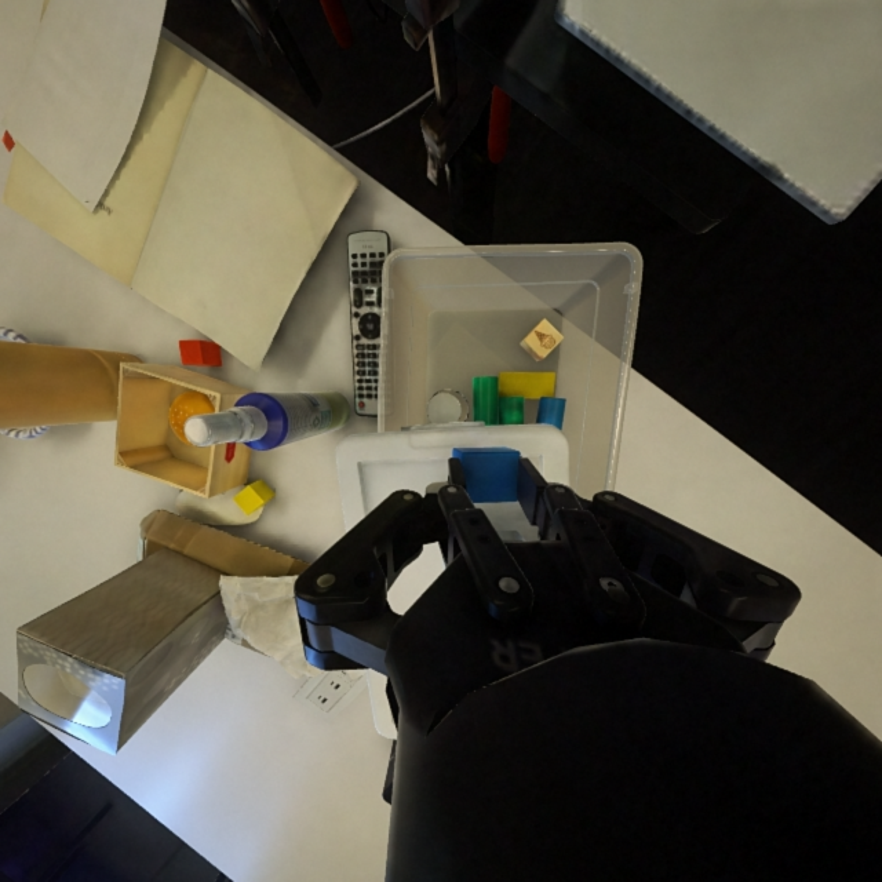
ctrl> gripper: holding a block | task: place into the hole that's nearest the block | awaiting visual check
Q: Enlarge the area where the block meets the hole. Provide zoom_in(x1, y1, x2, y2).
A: zoom_in(420, 420, 560, 560)
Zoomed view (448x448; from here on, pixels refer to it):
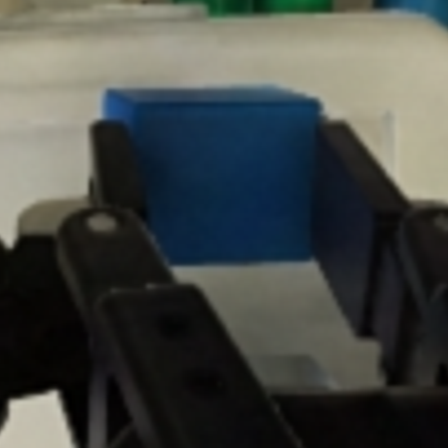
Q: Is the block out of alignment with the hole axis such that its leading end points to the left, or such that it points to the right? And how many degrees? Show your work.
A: Leading end at (203, 251)
20 mm back along its center line: (208, 146)
If it were straight, that would be at (207, 147)
The difference has a component of 0.3 px to the right
At about 5.56 px/mm, that's 0.3 / 5.56 = 0.1 mm
Its back end leans asin(0.1 / 20) = 0° that way
Answer: 0°
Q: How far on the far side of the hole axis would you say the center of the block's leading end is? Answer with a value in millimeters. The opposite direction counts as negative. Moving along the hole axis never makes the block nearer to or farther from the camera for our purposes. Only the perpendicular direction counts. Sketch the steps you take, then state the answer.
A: Leading end at (203, 251), hole at (235, 378)
Gap along the axis ≈ 21.9 mm
Pushed straight in, it lands at (199, 361)
Its miss has a component of 13.5 px further from the camera
Scale that way ≈ 2.6 px/mm
Offset = 13.5 / 2.6 = 5.2 mm
Answer: +5.2
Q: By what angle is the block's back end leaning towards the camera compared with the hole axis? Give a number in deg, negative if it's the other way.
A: -2
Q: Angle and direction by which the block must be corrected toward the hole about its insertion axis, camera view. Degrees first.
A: 6° clockwise
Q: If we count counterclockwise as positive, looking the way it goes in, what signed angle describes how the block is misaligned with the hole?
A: 6°
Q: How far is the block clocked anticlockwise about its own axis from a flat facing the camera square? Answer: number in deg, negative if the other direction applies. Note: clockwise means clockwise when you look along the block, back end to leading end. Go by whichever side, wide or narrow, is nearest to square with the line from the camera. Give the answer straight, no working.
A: +18
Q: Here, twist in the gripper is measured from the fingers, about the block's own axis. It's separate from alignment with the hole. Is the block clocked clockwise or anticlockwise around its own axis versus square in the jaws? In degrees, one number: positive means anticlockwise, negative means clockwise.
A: +7
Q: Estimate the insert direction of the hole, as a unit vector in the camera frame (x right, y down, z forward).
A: [-0.01, 0.98, 0.18]
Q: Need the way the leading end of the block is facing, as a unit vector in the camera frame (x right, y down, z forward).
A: [-0.02, 0.99, 0.14]
